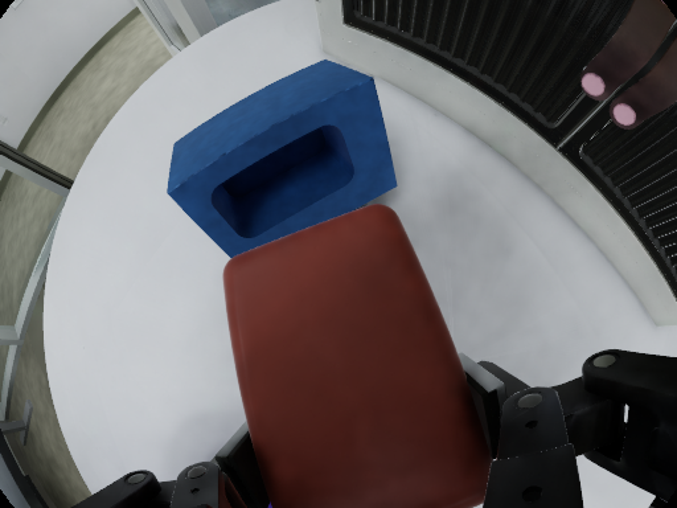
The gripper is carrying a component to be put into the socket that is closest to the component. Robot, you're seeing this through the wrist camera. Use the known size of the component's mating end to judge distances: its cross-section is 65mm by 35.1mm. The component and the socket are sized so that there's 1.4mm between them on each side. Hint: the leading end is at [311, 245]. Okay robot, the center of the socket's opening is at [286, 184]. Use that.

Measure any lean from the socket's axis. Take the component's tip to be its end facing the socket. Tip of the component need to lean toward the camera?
No
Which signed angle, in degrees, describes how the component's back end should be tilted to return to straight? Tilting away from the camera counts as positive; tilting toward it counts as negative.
-10°
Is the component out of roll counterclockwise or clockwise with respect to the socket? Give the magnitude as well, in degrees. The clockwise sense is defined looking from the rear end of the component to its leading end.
Clockwise, 1 degree
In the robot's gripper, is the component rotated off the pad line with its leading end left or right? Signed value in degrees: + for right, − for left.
-1
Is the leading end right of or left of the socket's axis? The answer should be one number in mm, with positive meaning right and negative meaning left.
-3
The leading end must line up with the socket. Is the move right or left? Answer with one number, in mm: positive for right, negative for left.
3
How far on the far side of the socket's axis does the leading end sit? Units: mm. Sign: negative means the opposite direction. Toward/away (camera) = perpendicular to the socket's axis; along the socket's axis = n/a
2
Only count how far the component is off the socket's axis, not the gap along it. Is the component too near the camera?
No
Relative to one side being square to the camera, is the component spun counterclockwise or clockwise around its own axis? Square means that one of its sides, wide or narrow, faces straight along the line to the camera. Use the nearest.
Counterclockwise
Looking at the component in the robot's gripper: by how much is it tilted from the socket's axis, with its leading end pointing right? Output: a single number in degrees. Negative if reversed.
11
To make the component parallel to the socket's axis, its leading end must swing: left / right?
Left
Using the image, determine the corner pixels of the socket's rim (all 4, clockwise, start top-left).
[203, 195], [337, 118], [357, 179], [245, 243]
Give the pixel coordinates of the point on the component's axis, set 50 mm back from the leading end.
[349, 378]
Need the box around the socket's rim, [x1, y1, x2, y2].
[203, 118, 357, 243]
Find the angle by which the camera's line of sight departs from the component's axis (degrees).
59 degrees
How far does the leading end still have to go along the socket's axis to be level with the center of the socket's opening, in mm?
40 mm
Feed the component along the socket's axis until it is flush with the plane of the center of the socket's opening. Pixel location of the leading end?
[282, 189]
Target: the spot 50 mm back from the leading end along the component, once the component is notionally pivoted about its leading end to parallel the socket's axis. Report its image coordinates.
[373, 363]
